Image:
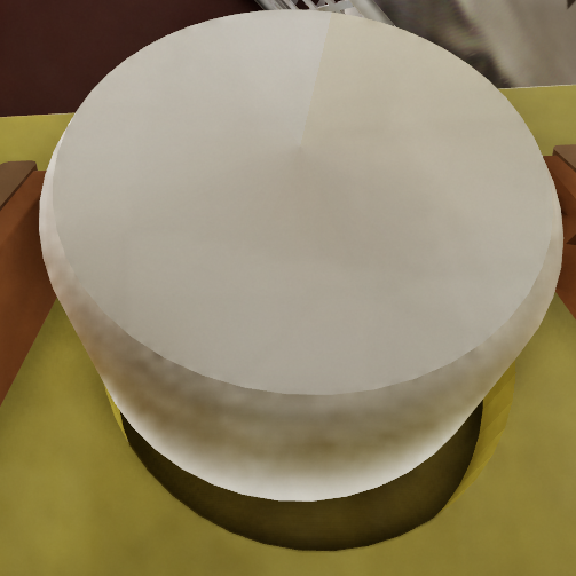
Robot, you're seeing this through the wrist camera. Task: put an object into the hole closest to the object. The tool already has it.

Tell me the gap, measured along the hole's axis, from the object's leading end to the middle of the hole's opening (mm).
8.7
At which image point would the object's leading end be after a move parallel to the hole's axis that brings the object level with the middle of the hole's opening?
[287, 300]
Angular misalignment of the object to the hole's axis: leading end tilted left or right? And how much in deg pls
1 deg right
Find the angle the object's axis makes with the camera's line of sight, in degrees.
31
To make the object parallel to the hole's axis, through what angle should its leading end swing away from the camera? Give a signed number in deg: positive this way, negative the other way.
-1
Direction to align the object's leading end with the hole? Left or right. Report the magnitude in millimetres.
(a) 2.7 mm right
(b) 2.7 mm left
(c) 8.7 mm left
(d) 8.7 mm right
a
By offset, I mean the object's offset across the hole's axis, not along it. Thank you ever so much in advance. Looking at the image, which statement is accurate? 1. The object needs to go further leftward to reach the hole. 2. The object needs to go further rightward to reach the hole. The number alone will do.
2
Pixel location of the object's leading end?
[291, 268]
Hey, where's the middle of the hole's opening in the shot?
[306, 302]
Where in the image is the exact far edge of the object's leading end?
[312, 127]
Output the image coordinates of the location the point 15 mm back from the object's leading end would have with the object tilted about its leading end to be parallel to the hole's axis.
[299, 196]
